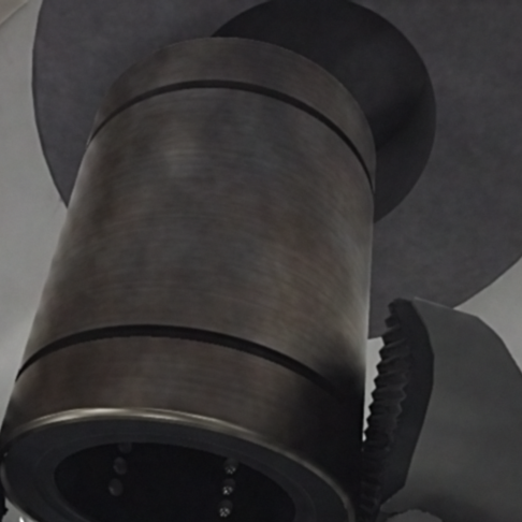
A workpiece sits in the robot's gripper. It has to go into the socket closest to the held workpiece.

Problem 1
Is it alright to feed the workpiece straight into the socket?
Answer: Not yet. Tilt the workpiece's tail end 15° towards the camera, pivoting on its leading end. Move the workpiece 12.5 mm right and 3.3 mm away from the camera. Then slide it straight in.
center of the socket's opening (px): [302, 132]
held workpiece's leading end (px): [232, 162]
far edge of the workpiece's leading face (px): [219, 256]
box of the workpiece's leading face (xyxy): [93, 35, 375, 258]
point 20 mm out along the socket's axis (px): [297, 180]
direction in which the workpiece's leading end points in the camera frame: [0.14, -0.85, 0.50]
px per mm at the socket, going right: 4.9
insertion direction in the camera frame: [0.14, -0.69, 0.70]
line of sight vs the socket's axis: 26°
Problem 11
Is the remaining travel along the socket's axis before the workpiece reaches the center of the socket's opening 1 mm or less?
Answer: no
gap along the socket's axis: 23.3 mm
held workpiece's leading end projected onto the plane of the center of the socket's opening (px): [244, 107]
